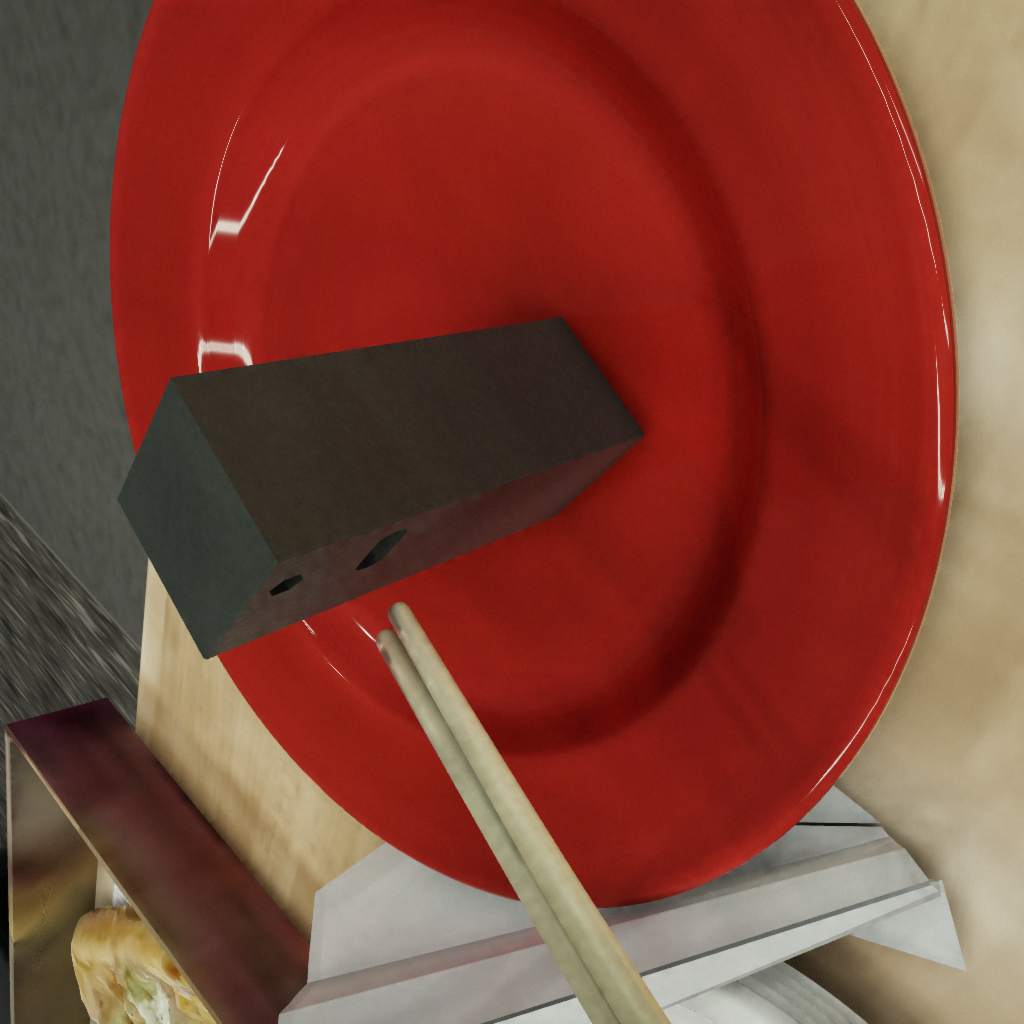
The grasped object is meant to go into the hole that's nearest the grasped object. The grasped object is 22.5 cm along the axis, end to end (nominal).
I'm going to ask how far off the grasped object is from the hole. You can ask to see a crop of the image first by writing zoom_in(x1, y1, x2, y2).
zoom_in(220, 460, 540, 780)
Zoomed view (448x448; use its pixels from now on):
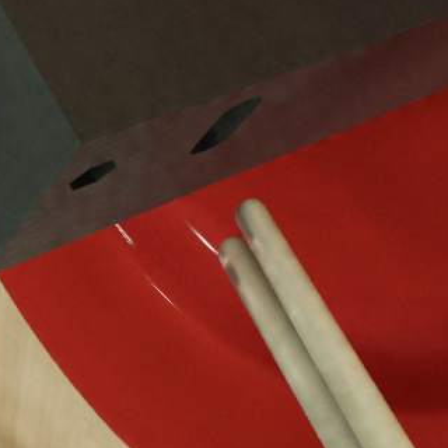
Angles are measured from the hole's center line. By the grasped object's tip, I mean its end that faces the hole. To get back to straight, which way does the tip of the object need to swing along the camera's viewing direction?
Toward the camera
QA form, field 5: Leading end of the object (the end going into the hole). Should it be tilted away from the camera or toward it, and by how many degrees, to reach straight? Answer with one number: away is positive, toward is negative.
-20°
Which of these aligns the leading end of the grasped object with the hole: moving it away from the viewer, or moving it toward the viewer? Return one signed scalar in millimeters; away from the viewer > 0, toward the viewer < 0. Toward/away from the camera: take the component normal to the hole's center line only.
0.5
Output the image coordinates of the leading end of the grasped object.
x=236, y=224
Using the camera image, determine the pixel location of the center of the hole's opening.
x=225, y=125
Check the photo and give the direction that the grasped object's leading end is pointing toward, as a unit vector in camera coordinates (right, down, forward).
[-0.52, -0.68, 0.51]
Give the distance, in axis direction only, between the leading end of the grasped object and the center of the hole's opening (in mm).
11.2 mm
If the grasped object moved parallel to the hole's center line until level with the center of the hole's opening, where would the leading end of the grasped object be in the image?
x=189, y=146
